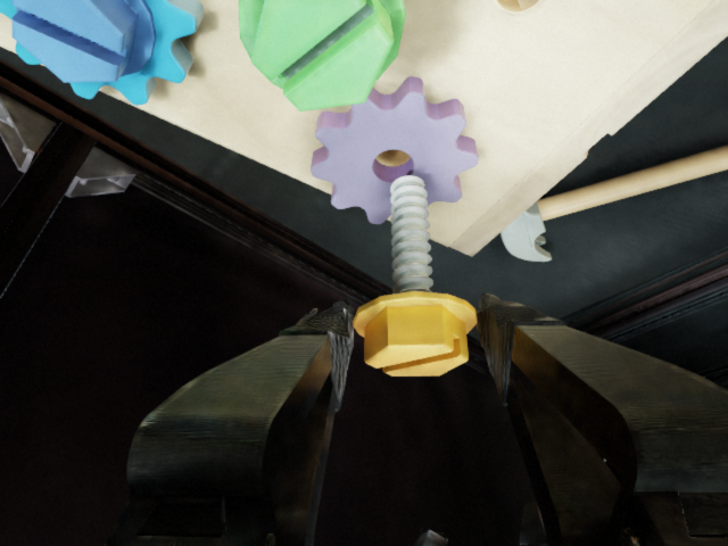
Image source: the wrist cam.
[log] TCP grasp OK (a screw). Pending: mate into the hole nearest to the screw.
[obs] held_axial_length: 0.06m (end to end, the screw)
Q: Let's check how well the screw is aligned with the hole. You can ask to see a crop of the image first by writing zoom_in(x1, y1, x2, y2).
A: zoom_in(320, 120, 510, 310)
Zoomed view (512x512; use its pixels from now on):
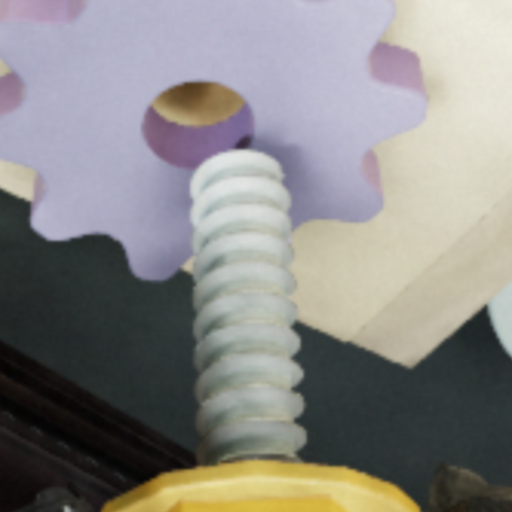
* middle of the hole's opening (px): (198, 127)
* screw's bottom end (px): (236, 175)
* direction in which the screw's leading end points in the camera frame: [0.01, -0.87, 0.49]
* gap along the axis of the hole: 4.9 mm
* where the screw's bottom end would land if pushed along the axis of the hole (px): (235, 149)
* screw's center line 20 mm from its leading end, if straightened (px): (241, 294)
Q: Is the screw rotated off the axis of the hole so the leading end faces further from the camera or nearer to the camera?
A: nearer
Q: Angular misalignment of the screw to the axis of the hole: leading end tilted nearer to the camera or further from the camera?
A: nearer
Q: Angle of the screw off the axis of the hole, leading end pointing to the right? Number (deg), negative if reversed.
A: 0
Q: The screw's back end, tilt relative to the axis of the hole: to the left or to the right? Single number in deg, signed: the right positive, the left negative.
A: 0
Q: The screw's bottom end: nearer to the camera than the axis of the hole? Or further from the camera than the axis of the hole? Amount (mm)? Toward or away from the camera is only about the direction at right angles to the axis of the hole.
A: 3.6 mm further
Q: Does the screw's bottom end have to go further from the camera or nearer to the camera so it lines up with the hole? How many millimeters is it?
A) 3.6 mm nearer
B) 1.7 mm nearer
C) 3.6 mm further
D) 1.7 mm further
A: A
